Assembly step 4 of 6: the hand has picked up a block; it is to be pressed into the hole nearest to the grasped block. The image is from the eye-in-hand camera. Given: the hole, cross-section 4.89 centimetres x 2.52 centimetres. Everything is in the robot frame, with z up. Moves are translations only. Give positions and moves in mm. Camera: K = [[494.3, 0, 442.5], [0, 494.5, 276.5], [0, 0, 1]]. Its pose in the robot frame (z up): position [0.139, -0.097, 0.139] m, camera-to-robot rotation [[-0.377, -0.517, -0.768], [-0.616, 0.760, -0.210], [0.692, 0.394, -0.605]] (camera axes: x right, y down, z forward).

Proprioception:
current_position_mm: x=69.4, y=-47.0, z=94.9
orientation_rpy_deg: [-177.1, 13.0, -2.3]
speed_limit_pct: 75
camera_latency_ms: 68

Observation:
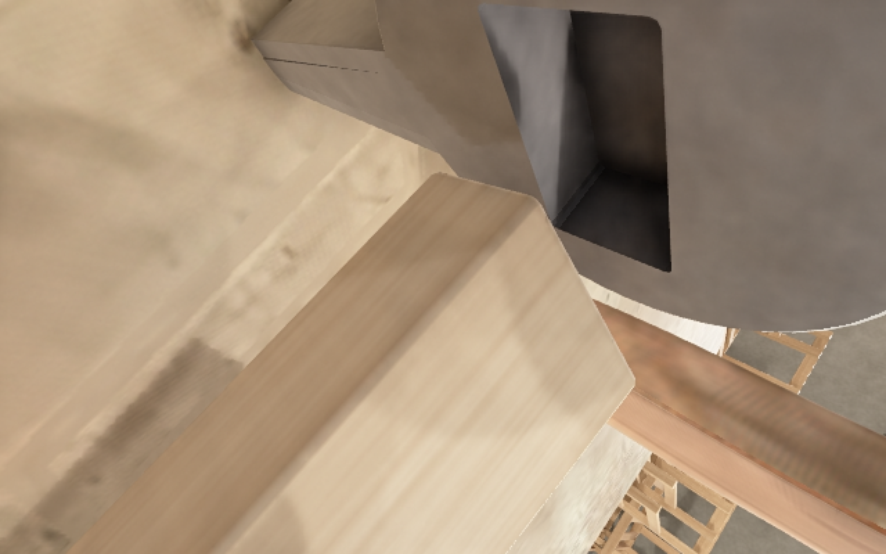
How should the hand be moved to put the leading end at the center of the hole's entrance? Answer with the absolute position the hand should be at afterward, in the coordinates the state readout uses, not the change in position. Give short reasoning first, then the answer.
Now at x=69.4, y=-47.0, z=94.9
Move by x=13.9, y=-15.7, z=0.9
x: 69.4 + 13.9 = 83.3
y: -47.0 - 15.7 = -62.7
z: 94.9 + 0.9 = 95.8
Answer: x=83.3, y=-62.7, z=95.8
